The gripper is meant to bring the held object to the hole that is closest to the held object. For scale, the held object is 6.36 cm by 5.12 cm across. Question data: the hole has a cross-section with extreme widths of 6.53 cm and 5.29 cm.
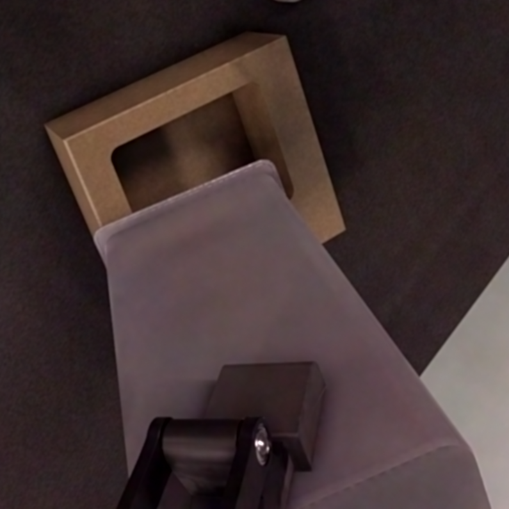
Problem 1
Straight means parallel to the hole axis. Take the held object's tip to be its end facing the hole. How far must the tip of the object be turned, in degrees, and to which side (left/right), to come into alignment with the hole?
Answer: 14 degrees, left
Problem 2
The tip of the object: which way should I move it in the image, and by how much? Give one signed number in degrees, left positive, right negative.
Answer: 14°
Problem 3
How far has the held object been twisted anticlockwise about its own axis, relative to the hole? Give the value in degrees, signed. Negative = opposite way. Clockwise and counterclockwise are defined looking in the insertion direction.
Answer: 2
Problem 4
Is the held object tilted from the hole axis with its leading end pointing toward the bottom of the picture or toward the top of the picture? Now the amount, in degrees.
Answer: up, 6°
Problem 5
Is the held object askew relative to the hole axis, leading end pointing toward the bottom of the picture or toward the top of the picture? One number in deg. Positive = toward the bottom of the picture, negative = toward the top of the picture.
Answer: -6
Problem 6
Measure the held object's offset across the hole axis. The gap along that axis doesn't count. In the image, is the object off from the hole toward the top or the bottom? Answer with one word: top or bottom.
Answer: bottom
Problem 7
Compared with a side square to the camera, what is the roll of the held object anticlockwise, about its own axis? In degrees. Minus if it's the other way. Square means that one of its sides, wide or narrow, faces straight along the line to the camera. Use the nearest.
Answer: 1
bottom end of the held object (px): (207, 256)
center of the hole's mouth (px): (207, 175)
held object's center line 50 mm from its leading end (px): (242, 347)
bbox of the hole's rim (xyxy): [107, 78, 296, 274]
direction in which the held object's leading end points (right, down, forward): [-0.13, -0.25, 0.96]
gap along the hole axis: 31.3 mm
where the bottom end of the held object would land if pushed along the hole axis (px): (171, 227)
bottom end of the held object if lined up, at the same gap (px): (247, 198)
